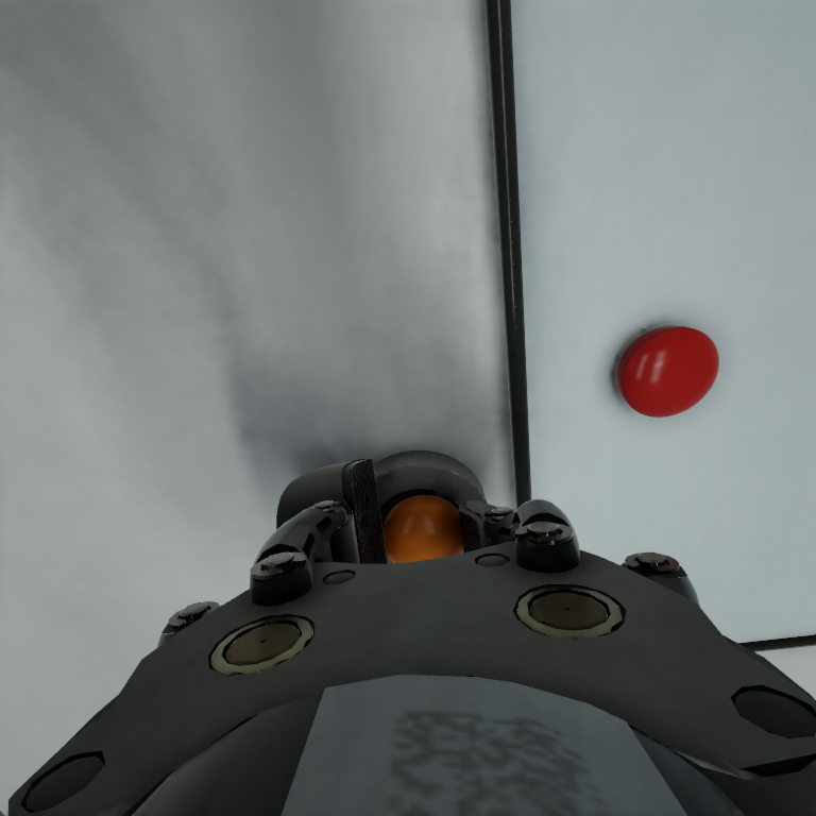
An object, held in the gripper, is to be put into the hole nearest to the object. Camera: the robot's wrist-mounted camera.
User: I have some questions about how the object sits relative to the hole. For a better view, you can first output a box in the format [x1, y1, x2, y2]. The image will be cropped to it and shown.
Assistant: [320, 450, 480, 610]
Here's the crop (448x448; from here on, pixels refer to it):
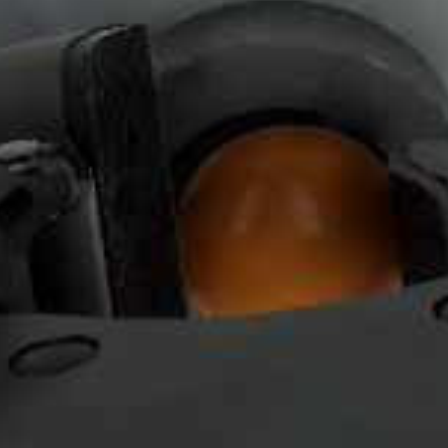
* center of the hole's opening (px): (278, 215)
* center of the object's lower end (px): (290, 217)
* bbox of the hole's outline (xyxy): [150, 107, 404, 313]
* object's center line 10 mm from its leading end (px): (295, 270)
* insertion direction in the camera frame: [-0.01, -0.40, 0.91]
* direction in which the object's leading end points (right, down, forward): [-0.02, -0.39, 0.92]
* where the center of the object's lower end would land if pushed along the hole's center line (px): (289, 204)
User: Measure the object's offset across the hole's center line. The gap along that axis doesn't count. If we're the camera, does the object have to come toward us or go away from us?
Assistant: away from us
